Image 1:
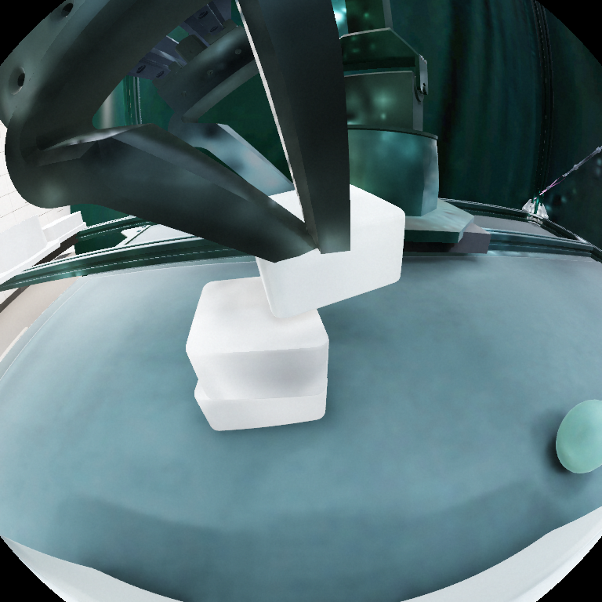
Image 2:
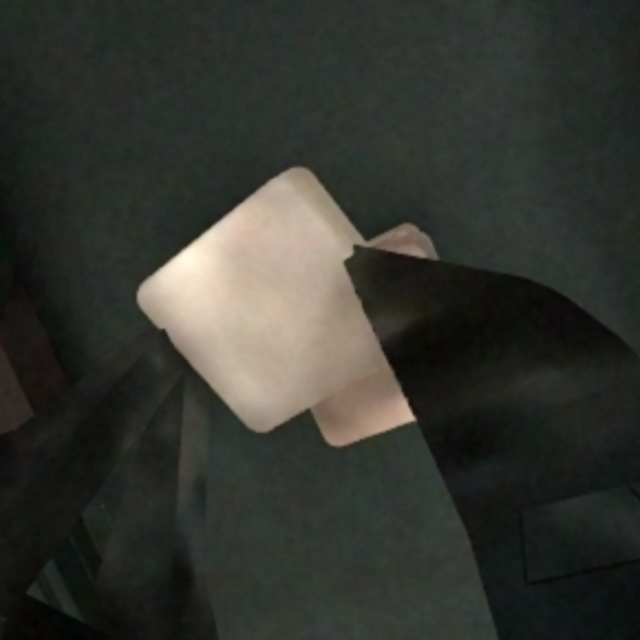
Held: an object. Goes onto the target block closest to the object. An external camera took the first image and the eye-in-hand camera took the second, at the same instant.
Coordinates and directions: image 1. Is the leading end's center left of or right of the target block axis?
Right

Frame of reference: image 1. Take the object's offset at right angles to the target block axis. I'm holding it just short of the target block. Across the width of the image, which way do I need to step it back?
To the left.

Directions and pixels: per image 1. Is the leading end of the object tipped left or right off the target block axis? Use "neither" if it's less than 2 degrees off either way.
Right

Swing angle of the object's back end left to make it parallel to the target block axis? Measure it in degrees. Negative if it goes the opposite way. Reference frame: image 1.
-5

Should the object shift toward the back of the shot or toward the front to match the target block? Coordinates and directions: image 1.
Toward the front

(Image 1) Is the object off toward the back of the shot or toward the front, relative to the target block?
Toward the back

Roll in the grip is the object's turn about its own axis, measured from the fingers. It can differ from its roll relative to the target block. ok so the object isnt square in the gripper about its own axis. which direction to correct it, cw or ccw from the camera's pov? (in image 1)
cw

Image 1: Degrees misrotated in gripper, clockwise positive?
-16°

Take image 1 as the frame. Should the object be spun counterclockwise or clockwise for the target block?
Clockwise

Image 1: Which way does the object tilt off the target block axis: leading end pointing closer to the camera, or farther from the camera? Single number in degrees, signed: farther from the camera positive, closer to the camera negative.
+6
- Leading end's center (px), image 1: [319, 266]
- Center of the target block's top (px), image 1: [253, 305]
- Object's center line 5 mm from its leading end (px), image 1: [318, 252]
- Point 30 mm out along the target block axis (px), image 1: [239, 210]
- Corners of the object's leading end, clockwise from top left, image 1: [249, 257], [346, 231], [406, 279], [276, 323]
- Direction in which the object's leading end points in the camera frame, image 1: [0.12, 0.77, 0.63]
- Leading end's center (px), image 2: [288, 287]
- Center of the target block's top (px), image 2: [370, 353]
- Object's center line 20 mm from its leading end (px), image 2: [272, 316]
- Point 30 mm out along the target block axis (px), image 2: [346, 405]
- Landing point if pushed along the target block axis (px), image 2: [296, 280]
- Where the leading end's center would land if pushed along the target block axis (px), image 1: [319, 285]
